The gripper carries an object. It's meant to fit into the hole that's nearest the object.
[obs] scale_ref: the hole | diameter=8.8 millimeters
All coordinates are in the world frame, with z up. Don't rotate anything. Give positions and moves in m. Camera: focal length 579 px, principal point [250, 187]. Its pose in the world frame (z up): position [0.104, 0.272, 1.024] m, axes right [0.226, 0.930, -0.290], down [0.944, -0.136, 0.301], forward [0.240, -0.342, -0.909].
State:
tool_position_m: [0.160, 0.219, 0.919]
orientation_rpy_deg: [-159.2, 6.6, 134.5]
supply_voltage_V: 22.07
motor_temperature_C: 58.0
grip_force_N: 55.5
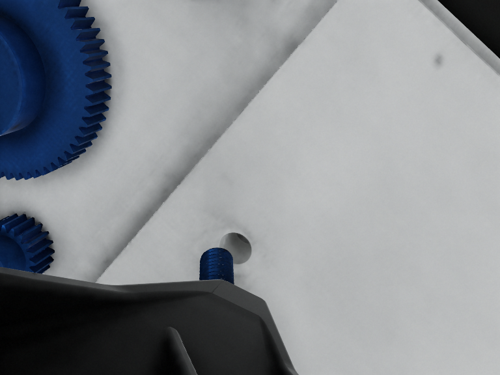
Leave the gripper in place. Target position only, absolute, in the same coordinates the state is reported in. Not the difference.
[0.160, 0.219, 0.919]
